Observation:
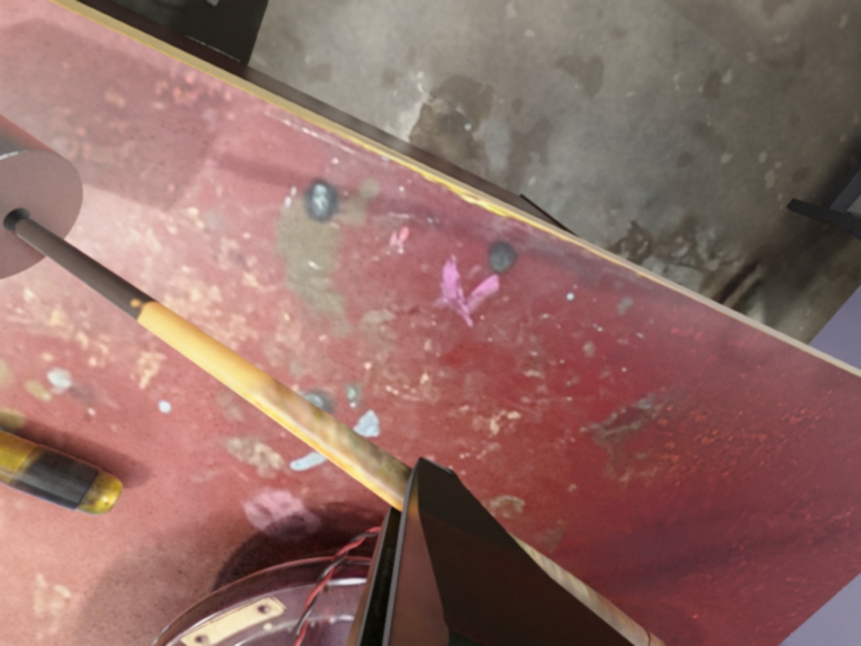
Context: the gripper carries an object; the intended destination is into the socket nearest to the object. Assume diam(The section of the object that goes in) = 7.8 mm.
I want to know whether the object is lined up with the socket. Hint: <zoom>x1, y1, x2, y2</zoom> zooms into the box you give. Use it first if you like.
<zoom>0, 170, 130, 300</zoom>
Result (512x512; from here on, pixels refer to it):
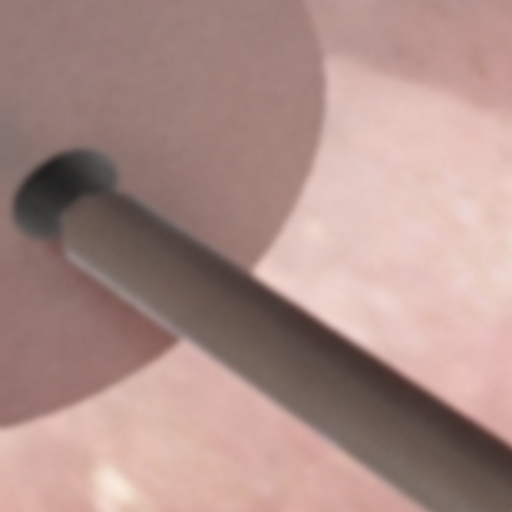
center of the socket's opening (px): (65, 194)
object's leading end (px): (87, 216)
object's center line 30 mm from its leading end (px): (375, 415)
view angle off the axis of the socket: 54°
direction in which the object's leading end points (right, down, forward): [-0.83, -0.54, 0.10]
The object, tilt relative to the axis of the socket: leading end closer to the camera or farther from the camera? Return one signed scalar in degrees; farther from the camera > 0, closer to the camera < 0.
7
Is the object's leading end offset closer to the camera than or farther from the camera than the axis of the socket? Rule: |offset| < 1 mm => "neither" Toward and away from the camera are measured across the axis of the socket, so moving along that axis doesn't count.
closer
